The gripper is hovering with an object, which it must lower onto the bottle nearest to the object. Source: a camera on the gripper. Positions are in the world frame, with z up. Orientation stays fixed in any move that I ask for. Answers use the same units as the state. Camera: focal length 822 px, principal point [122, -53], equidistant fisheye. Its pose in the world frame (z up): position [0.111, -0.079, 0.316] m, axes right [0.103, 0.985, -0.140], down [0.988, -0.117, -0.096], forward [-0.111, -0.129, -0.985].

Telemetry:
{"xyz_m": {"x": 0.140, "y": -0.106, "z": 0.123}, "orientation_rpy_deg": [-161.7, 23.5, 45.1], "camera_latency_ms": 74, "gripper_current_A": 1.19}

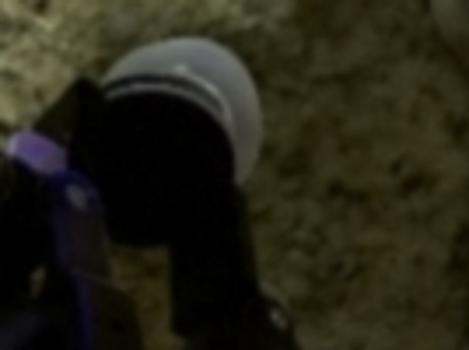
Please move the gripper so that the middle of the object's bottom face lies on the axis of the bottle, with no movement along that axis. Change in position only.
{"x": 0.000, "y": 0.004, "z": 0.000}
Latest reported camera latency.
74 ms
